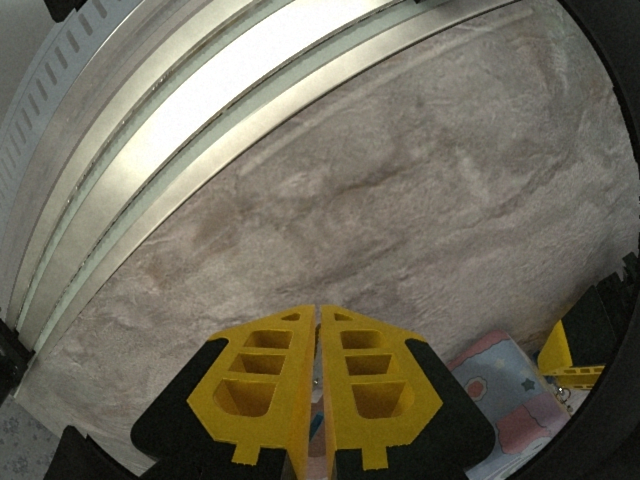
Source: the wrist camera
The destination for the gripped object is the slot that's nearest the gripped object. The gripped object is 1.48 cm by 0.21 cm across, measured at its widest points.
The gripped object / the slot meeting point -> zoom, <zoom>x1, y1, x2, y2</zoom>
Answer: <zoom>230, 300, 400, 470</zoom>
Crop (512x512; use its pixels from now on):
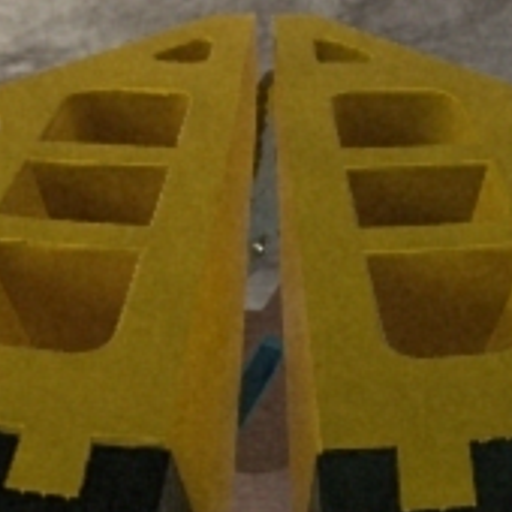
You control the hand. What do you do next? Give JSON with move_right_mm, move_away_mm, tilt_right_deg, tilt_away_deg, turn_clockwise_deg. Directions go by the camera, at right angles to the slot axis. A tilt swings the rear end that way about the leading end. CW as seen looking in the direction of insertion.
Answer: {"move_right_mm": -0.7, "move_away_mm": -5.7, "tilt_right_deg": -7, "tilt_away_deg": -14, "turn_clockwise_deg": -6}
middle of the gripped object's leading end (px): [249, 270]
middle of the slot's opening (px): [249, 387]
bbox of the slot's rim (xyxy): [212, 343, 284, 434]
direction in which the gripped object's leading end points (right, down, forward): [-0.10, 0.98, 0.18]
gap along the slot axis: 25.0 mm
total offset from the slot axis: 5.8 mm
